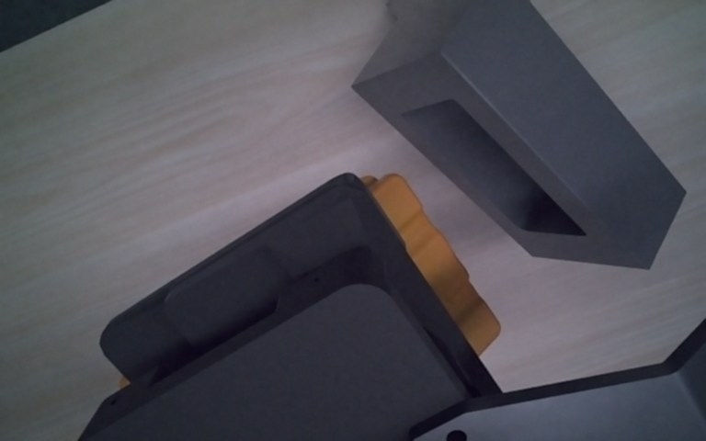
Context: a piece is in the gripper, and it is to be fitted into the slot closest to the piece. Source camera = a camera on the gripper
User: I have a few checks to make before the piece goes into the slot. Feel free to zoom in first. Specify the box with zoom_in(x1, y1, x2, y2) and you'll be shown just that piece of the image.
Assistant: zoom_in(190, 0, 610, 420)
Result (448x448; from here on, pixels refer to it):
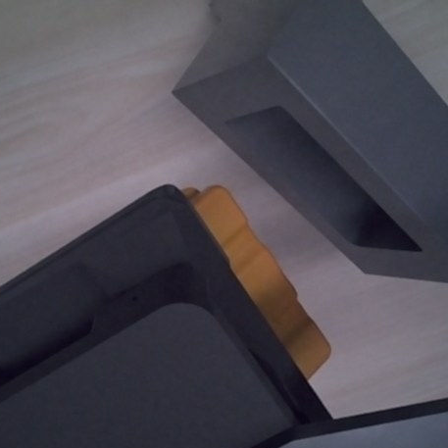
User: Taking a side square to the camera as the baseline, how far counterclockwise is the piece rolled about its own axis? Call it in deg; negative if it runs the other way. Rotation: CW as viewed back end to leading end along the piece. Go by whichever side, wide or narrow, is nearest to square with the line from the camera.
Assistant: -25
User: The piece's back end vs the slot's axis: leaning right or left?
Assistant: Left
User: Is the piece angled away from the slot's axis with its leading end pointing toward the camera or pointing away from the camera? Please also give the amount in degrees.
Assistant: 6 deg away
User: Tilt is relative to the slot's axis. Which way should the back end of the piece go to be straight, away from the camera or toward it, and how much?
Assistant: Away from the camera, 6 degrees.
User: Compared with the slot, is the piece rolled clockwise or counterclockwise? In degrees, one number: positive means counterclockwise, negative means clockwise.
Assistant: 1
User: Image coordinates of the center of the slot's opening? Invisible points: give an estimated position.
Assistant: (323, 186)
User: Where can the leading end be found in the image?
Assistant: (261, 266)
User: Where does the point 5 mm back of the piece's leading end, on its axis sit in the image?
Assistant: (250, 276)
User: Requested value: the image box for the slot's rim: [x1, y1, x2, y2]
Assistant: [221, 104, 425, 252]
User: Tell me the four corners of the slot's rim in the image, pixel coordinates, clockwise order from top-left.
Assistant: (221, 120), (281, 104), (425, 252), (355, 248)
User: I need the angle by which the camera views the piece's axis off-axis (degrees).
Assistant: 69
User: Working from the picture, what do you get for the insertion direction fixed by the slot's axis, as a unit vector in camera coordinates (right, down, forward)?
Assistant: [0.53, -0.81, 0.25]
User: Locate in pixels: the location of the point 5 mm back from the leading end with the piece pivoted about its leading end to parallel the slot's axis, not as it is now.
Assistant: (253, 278)
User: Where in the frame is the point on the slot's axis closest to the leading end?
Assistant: (271, 273)
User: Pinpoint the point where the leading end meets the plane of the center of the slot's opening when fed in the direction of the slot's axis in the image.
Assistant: (312, 180)
